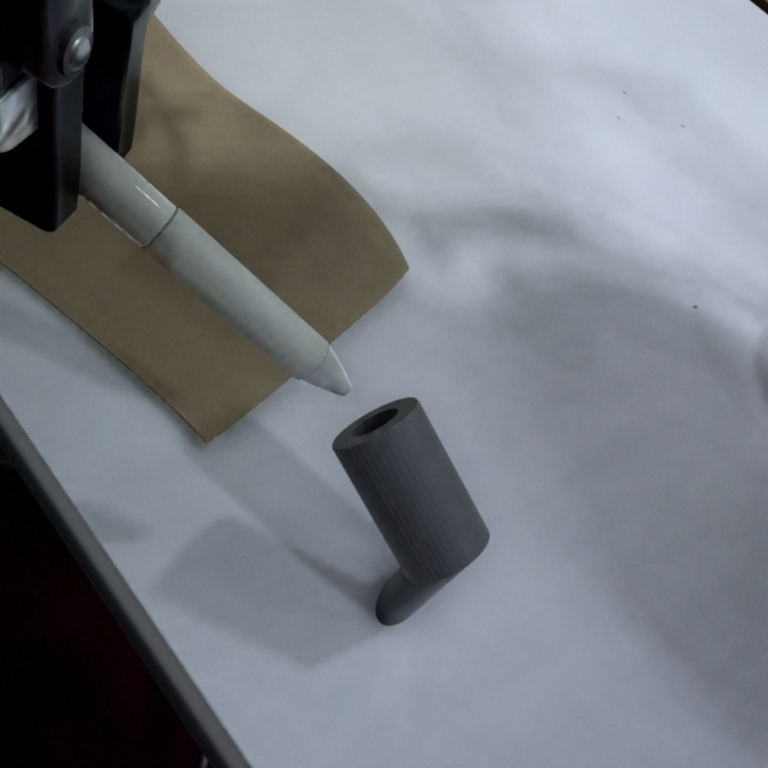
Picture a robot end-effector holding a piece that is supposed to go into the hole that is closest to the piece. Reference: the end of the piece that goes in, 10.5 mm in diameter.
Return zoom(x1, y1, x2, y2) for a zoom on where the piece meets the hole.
zoom(210, 240, 530, 560)
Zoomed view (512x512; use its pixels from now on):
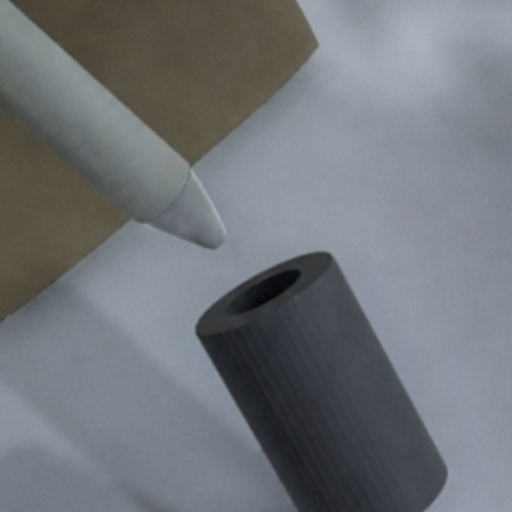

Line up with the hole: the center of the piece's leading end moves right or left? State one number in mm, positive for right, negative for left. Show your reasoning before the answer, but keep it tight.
Leading end at (218, 241), hole at (263, 291)
Gap along the axis ≈ 9.7 mm
Pushed straight in, it lands at (251, 300)
Its miss has a component of 14.3 px left
Scale that way ≈ 7.14 px/mm
Offset = 14.3 / 7.14 = 2.0 mm
So: 2.0

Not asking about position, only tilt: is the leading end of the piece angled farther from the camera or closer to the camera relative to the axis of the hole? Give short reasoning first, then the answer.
If it were straight, the piece would be seen about 79° from end-on
It's seen about 64° from end-on
Its rear end leans 79 - 64 = 15° closer to the camera, so its leading end points farther from the camera
So: farther

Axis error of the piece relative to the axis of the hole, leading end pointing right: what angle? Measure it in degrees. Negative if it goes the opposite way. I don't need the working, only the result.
18

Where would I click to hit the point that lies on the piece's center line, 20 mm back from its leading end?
(114, 150)

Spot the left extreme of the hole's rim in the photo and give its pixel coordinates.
(225, 312)

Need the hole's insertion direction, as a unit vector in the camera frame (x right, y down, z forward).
[0.47, 0.86, 0.21]

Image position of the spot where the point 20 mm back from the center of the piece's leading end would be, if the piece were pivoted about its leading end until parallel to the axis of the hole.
(147, 114)
